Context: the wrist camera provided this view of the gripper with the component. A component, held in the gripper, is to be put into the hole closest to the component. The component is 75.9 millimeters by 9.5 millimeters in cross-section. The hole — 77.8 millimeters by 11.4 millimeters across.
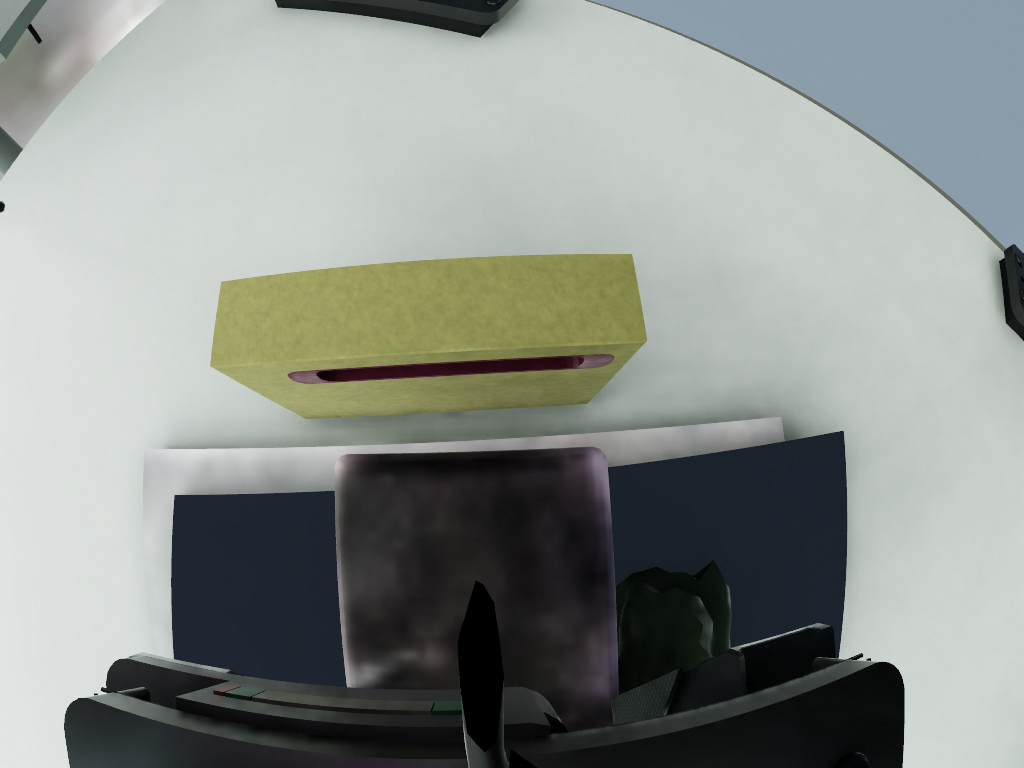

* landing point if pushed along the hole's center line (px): (465, 368)
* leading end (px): (469, 451)
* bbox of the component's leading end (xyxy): [335, 443, 604, 455]

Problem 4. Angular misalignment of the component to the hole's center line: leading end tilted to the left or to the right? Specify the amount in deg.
1 degree right

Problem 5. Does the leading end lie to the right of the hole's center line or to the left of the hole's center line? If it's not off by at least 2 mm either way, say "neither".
right
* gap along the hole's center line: 24 mm

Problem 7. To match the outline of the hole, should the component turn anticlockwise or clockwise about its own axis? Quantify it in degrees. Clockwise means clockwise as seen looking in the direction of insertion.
2 degrees anticlockwise
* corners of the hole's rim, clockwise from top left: (311, 371), (587, 356), (579, 367), (324, 382)

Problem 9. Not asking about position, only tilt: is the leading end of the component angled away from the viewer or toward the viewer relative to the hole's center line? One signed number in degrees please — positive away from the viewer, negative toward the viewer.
0
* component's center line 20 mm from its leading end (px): (472, 524)
